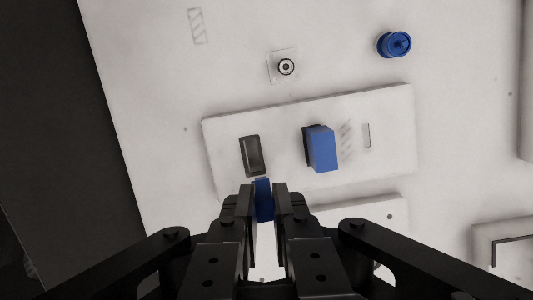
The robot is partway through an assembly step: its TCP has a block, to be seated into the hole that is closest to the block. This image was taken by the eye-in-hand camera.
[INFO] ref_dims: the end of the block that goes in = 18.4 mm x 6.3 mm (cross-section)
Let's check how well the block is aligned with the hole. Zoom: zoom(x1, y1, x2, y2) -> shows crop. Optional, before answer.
zoom(180, 70, 340, 230)
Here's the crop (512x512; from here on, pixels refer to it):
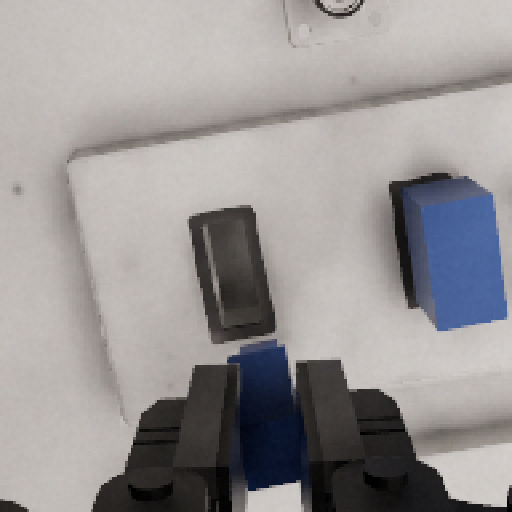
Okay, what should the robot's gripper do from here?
Swing the block's tail end 5° further from the camera, pivoting on its leading end. Move the block 7 mm to the left and 15 mm nearer to the camera. Then guide it straight in.
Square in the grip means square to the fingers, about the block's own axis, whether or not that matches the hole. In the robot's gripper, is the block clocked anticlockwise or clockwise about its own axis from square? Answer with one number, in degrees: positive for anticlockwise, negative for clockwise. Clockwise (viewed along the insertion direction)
9
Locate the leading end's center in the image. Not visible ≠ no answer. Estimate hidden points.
(269, 395)
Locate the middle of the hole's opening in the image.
(232, 275)
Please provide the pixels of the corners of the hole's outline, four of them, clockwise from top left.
(200, 225), (243, 218), (262, 323), (221, 330)
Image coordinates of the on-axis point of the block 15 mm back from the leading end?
(270, 425)
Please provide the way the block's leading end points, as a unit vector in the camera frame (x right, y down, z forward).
[-0.02, -0.18, 0.98]
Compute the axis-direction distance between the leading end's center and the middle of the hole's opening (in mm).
17
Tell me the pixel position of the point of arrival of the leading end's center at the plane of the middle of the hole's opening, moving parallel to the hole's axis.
(268, 358)
